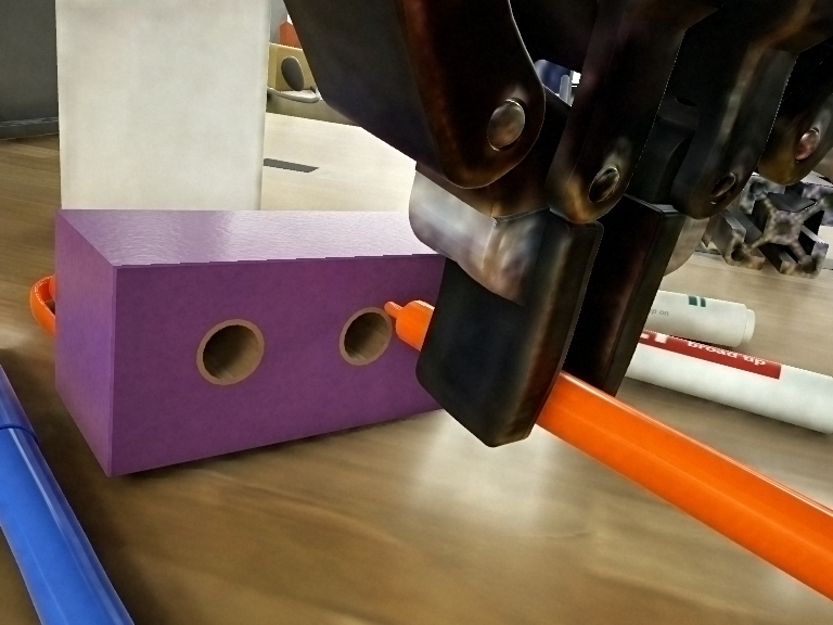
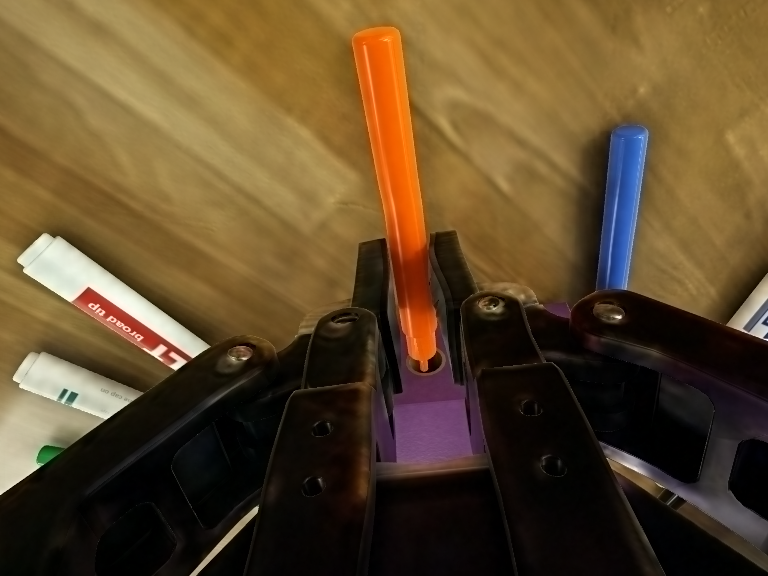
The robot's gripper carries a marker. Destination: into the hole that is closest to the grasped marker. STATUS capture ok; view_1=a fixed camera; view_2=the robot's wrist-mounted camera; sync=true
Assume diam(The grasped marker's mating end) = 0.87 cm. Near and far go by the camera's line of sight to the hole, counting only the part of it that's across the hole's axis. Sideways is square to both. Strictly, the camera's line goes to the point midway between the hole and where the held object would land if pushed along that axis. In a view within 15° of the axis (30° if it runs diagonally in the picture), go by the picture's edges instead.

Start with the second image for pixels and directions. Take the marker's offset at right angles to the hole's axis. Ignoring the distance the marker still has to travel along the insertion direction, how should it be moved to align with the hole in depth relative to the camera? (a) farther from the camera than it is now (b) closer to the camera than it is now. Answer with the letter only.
a
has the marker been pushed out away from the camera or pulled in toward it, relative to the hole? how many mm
pulled in toward the camera, 9 mm
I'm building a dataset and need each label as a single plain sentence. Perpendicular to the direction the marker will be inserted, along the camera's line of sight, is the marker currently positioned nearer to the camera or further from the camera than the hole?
It is positioned nearer to the camera.
